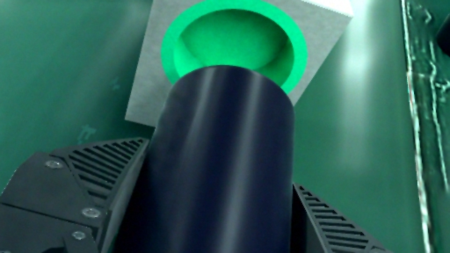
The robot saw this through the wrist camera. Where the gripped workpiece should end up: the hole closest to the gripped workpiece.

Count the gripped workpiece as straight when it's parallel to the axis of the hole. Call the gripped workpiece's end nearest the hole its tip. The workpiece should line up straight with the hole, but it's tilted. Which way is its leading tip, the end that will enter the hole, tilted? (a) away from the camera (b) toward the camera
a
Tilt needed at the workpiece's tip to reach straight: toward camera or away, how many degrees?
Toward, 2°
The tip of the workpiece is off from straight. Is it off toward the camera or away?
away
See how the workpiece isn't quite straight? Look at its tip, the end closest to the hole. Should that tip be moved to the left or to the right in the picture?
Left
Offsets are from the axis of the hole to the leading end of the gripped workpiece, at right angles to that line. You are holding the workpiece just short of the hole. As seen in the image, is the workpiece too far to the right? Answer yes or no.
No
